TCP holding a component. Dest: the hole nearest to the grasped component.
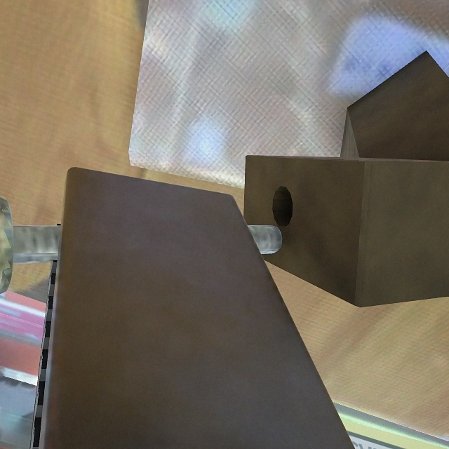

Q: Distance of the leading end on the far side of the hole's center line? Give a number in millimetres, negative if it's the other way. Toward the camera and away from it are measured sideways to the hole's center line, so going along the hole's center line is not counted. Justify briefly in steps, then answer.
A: Leading end at (274, 239), hole at (282, 206)
Gap along the axis ≈ 1.8 mm
Pushed straight in, it lands at (284, 238)
Its miss has a component of 0.9 px to the near side
Scale that way ≈ 2.86 px/mm
Offset = 0.9 / 2.86 = 0.3 mm
Answer: -0.3
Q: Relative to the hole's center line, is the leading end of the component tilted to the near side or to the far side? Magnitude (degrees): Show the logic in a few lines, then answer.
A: If it were straight, the component would be seen about 62° from end-on
It's seen about 52° from end-on
Its back end leans 62 - 52 = 10° to the near side, so its leading end points to the far side
Answer: far side, 10°
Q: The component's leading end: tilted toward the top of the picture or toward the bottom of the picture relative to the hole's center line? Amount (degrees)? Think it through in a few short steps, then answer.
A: Leading end at (274, 239)
30 mm back along its center line: (100, 242)
If it were straight, that would be at (92, 248)
The difference has a component of 7.4 px toward the top of the picture
At about 7.09 px/mm, that's 7.4 / 7.09 = 1.0 mm
Its back end leans asin(1.0 / 30) = 2° that way, so its leading end points toward the bottom of the picture
Answer: down, 2°
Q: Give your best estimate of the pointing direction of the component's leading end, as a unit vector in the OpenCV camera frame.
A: [0.85, 0.00, 0.53]
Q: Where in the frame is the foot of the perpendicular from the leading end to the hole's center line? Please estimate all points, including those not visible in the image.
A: (272, 207)
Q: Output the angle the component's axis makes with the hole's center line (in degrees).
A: 10°
